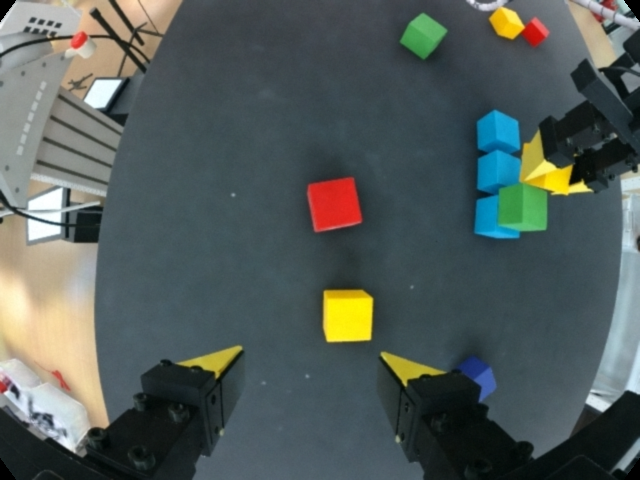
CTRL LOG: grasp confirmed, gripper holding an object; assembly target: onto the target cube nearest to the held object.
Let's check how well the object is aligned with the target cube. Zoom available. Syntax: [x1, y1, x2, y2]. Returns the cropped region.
[450, 110, 570, 230]
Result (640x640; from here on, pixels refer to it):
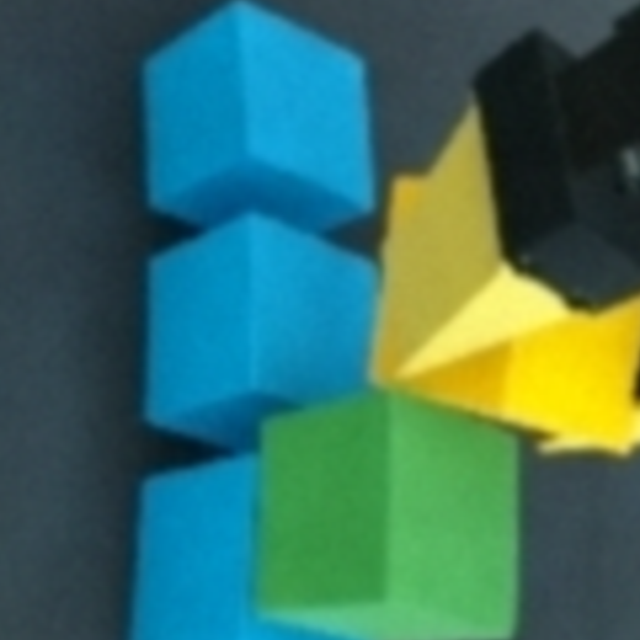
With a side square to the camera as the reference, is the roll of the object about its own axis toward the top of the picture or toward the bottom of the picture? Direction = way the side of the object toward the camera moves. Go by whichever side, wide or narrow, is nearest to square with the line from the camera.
Up
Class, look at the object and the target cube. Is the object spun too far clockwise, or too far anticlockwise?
anticlockwise
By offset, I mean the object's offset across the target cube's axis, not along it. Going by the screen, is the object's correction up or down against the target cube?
The correction is up on the screen.
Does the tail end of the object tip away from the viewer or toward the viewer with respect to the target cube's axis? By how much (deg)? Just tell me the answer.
Toward, 11 degrees
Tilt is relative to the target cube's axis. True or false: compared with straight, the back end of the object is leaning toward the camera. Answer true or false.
true
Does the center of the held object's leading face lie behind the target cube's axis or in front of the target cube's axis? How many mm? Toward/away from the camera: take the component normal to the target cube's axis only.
Behind, 4 mm
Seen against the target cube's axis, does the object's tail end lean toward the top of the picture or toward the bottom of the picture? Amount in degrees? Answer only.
Down, 16 degrees
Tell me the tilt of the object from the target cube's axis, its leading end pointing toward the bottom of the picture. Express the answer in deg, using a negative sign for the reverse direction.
-16
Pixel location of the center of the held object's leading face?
(448, 300)
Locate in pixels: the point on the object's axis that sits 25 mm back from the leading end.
(564, 319)
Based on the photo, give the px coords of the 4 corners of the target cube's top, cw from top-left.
(252, 207), (380, 263), (382, 438), (253, 390)
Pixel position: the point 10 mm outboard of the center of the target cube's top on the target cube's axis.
(362, 309)
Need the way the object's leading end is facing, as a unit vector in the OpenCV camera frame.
[0.02, -0.32, 0.95]
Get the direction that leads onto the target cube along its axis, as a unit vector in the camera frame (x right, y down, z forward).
[-0.07, 0.01, 1.00]
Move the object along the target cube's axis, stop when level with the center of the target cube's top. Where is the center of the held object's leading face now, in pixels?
(341, 335)
